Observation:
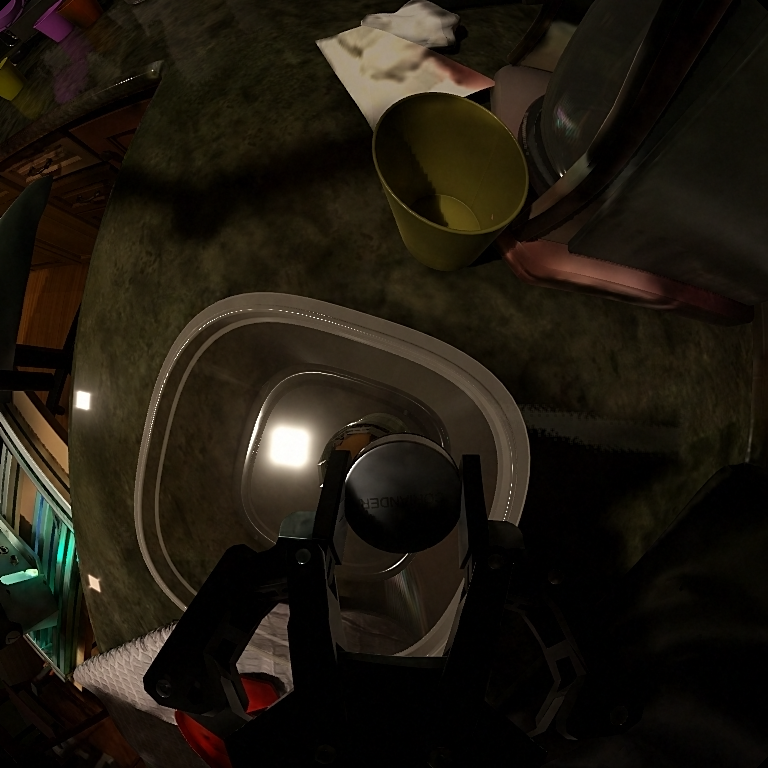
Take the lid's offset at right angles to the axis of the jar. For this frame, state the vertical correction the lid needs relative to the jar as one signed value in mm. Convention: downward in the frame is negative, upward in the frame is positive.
+4 mm
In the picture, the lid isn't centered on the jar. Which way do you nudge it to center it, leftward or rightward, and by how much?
Leftward, 17 mm
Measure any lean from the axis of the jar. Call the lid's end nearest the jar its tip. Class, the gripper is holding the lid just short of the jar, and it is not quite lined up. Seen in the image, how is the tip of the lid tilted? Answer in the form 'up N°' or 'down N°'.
up 3°
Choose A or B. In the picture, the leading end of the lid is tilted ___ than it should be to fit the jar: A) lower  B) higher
B
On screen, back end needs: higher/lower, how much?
Higher, 3°
